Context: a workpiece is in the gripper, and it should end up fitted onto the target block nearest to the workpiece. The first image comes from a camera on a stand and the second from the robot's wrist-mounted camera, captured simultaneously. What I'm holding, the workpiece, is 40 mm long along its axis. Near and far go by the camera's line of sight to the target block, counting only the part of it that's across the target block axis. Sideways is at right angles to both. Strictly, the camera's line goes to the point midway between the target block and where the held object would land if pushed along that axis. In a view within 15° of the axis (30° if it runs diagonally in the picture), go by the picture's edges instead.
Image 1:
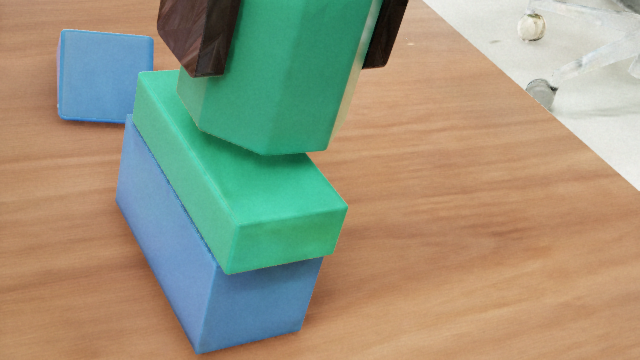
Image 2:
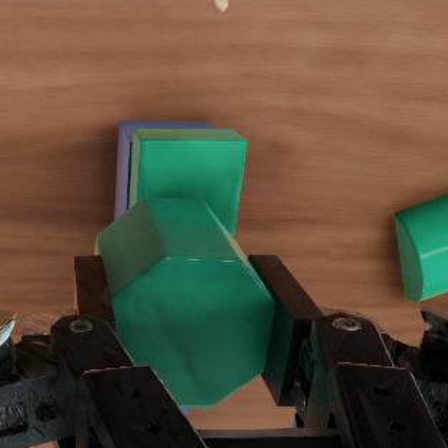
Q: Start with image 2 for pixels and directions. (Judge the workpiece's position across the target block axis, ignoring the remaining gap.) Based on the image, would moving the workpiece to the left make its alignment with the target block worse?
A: Yes
